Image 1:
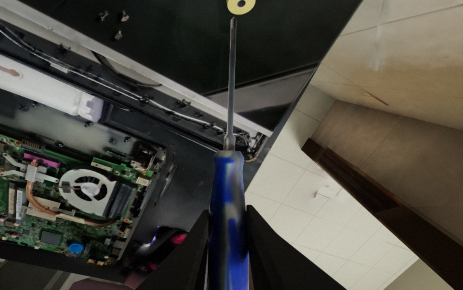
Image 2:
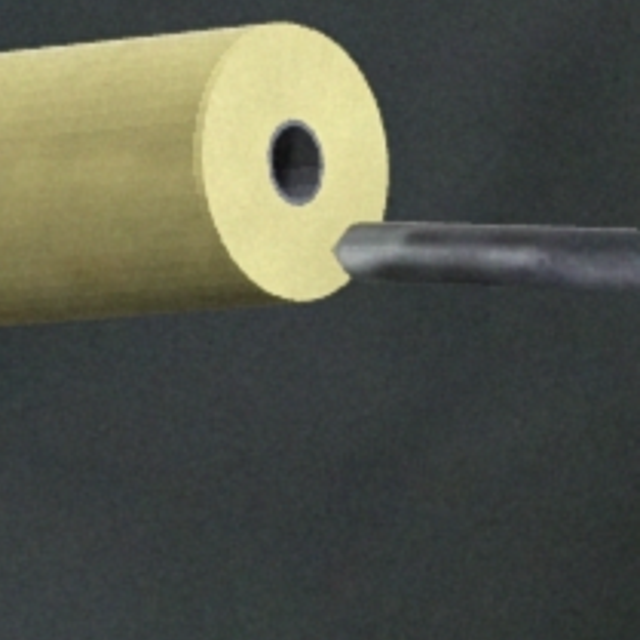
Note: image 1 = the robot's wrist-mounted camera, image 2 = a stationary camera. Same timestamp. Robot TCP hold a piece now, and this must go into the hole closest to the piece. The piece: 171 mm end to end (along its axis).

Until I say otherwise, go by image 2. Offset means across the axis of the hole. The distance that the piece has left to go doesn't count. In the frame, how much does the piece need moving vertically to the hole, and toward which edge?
5.8 mm, toward the top edge
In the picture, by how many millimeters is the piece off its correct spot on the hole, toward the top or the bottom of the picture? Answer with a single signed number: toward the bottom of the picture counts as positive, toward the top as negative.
+5.8 mm
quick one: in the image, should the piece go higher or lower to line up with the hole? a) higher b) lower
a
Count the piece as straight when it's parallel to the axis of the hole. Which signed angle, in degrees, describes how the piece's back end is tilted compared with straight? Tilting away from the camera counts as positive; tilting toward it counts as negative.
-8.5°
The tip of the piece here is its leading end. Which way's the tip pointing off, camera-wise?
Away from the camera.
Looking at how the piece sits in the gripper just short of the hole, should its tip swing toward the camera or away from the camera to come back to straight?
Its tip should swing 8.5° toward the camera.
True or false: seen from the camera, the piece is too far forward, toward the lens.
True
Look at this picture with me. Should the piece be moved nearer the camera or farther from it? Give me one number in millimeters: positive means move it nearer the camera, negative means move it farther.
-3.0 mm
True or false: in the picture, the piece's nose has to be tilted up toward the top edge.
False
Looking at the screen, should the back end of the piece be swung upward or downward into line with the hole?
upward
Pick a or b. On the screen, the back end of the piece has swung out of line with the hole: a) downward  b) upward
a
